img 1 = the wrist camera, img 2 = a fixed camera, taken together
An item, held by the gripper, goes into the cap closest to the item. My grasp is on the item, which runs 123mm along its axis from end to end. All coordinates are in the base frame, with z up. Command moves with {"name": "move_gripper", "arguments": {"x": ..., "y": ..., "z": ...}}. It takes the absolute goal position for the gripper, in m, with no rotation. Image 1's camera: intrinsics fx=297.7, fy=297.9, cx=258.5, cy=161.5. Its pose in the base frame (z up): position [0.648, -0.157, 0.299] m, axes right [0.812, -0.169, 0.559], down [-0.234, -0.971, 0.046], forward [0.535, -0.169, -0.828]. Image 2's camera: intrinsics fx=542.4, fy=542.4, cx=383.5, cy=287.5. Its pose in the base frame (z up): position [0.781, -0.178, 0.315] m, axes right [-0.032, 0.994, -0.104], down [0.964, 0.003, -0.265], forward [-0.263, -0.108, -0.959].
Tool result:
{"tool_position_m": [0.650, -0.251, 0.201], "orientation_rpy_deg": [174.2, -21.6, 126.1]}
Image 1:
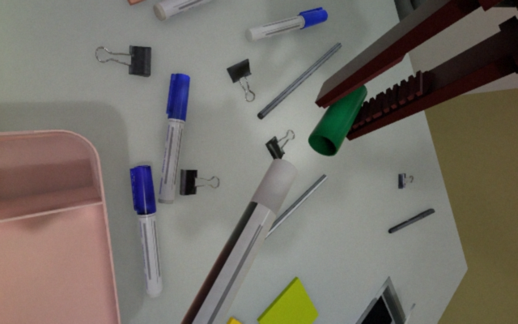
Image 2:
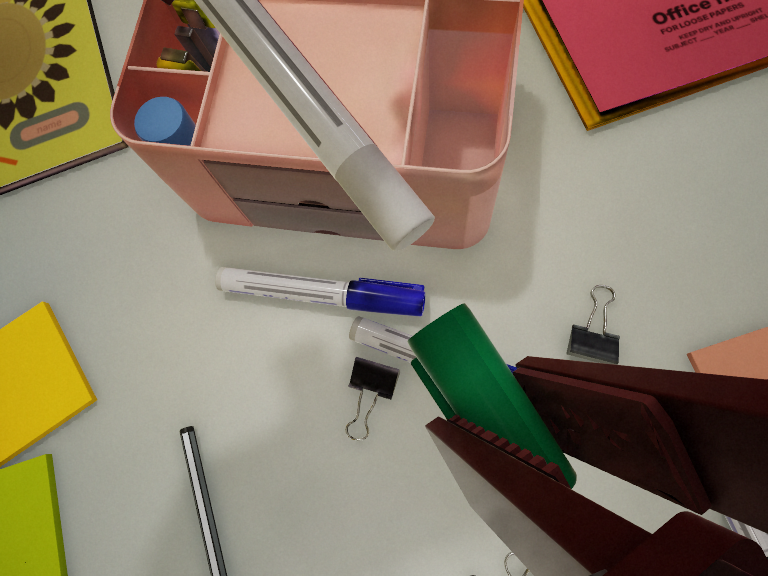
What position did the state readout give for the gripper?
[0.650, -0.251, 0.201]
